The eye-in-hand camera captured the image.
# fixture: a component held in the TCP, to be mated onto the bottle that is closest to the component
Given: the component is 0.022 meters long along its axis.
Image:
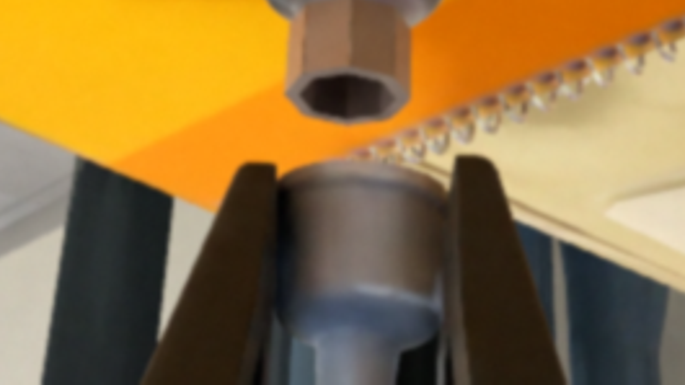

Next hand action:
Shift the component 2 mm left and 3 mm to the far side. Then push it straight on.
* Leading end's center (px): (360, 195)
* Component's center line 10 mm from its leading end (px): (356, 294)
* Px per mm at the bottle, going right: 9.8
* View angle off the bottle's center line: 62°
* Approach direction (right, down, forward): [0.08, -0.85, 0.52]
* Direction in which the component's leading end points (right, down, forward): [0.08, -0.85, 0.52]
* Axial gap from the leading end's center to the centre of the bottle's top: 12 mm
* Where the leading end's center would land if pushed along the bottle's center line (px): (363, 85)
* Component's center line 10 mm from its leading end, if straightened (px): (356, 294)
